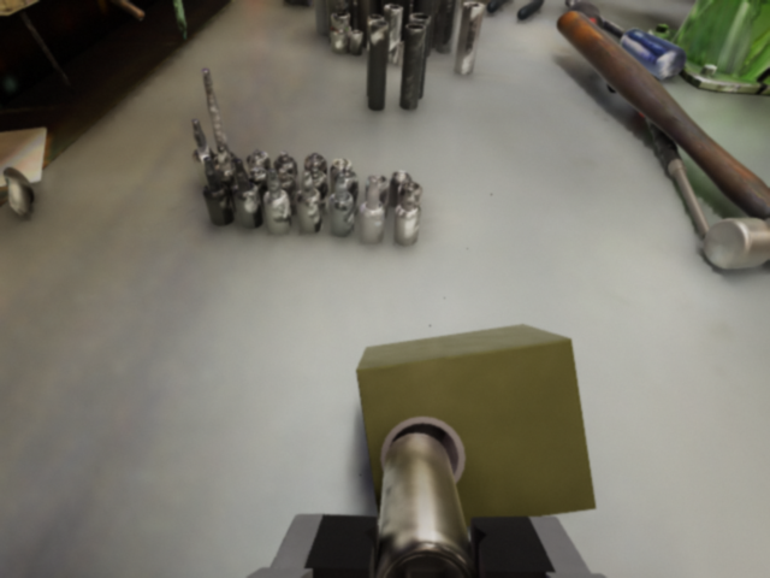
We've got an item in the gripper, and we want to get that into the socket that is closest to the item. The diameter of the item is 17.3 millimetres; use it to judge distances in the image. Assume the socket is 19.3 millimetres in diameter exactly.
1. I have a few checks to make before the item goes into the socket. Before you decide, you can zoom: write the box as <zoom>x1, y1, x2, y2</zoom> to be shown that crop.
<zoom>310, 318, 570, 578</zoom>
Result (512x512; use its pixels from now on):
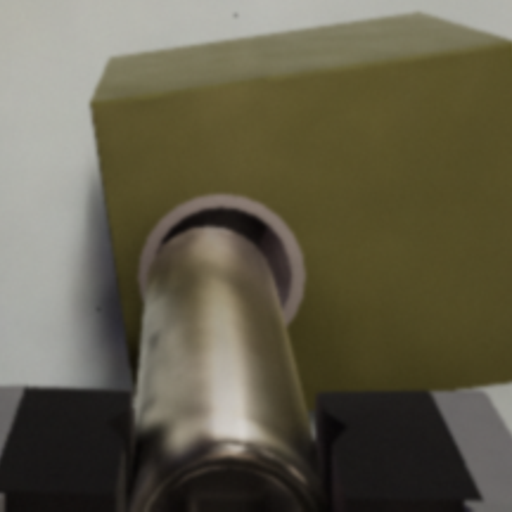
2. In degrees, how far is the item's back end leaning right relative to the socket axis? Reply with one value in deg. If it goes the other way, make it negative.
-1
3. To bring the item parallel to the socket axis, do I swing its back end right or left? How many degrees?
1° right
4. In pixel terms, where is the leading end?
(209, 285)
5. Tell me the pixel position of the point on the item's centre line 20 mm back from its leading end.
(215, 360)
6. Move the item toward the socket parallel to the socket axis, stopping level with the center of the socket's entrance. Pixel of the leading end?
(208, 280)
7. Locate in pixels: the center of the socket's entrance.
(221, 275)
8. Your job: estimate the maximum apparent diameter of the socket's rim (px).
141
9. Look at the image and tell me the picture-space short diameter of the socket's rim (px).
137
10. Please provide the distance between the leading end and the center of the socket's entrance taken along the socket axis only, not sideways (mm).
2
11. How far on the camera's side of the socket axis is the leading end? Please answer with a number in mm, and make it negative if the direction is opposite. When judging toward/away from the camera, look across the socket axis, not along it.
0
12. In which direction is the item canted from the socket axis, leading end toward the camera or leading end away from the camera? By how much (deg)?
1° toward
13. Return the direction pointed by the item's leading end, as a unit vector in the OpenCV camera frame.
[0.04, -0.04, 1.00]
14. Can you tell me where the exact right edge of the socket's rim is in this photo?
(291, 266)
